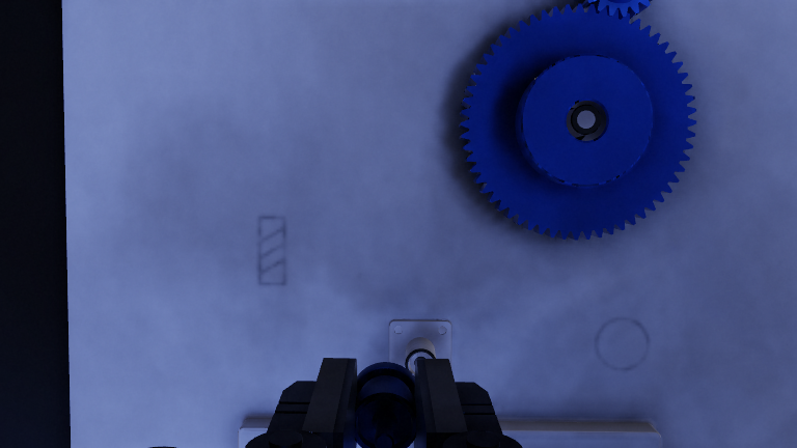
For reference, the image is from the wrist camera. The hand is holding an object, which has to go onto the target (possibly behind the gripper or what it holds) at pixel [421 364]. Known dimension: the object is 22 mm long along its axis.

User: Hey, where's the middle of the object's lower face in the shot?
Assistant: (385, 392)
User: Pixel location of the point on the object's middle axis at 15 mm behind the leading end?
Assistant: (384, 424)
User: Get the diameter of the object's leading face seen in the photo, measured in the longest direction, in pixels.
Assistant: 68
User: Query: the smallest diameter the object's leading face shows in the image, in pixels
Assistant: 62
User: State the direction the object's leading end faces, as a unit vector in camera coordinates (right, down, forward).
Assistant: [0.00, -0.21, 0.98]
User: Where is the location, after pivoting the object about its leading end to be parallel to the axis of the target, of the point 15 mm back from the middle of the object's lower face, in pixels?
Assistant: (383, 414)
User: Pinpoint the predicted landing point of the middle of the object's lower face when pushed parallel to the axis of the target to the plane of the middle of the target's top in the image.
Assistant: (389, 356)
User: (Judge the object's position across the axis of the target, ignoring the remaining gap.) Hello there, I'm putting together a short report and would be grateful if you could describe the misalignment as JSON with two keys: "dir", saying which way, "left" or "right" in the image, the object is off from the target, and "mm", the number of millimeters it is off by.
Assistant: {"dir": "left", "mm": 8.2}
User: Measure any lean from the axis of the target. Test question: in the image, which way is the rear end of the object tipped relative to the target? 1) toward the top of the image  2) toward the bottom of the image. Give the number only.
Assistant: 2
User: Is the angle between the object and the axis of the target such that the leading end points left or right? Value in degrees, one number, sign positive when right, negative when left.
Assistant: -1
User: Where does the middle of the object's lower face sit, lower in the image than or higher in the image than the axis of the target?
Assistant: higher
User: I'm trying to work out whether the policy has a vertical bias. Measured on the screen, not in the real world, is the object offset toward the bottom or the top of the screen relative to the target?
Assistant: Top
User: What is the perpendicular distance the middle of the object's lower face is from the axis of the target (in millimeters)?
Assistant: 8.5
